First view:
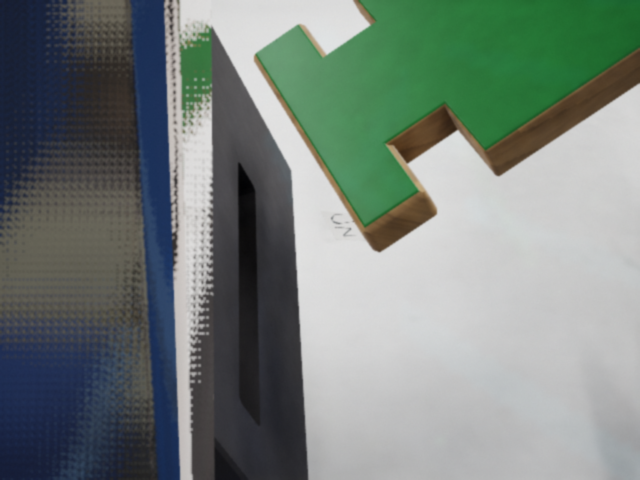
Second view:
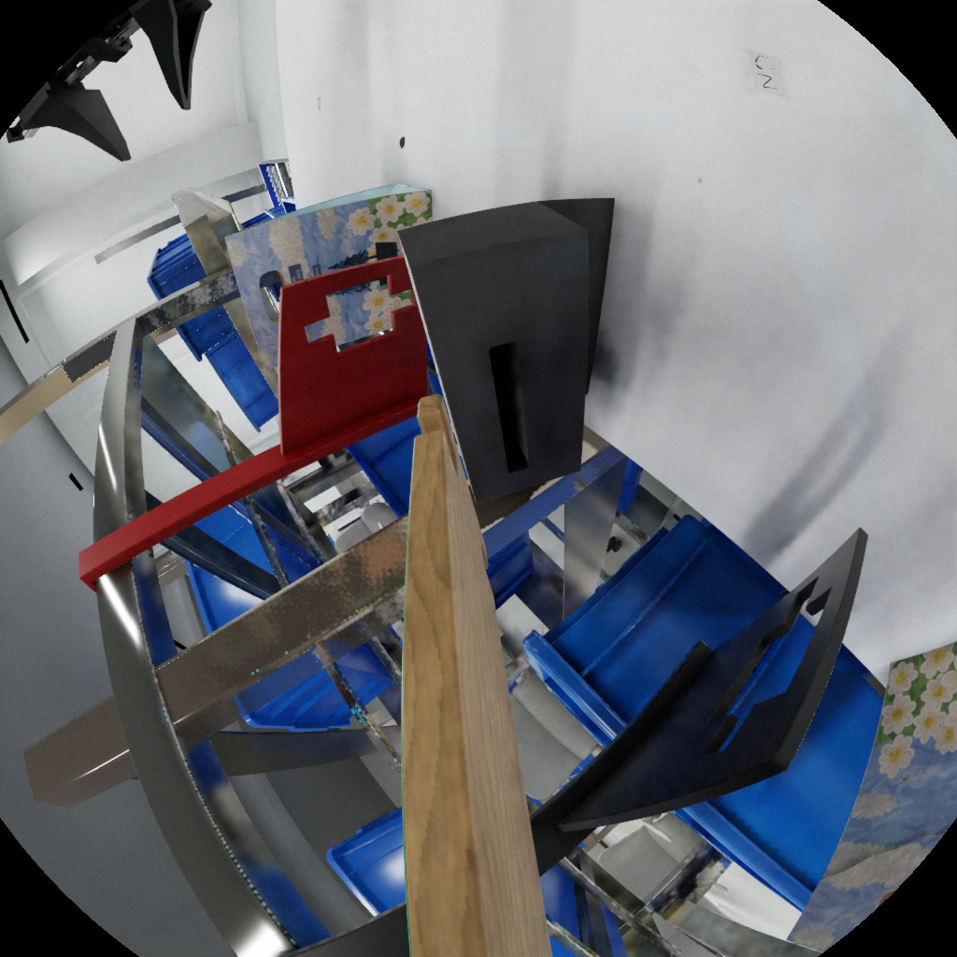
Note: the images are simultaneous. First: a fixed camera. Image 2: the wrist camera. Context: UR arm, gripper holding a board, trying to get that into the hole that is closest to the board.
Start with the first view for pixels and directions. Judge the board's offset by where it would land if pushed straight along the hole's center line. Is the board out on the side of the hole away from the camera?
No
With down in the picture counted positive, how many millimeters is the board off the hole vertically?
-24.0 mm
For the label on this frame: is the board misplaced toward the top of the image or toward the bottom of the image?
Top
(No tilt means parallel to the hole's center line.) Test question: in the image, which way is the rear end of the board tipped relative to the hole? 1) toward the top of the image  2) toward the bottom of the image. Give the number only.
1
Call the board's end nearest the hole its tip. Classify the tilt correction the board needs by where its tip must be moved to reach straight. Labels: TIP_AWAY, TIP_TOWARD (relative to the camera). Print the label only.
TIP_AWAY
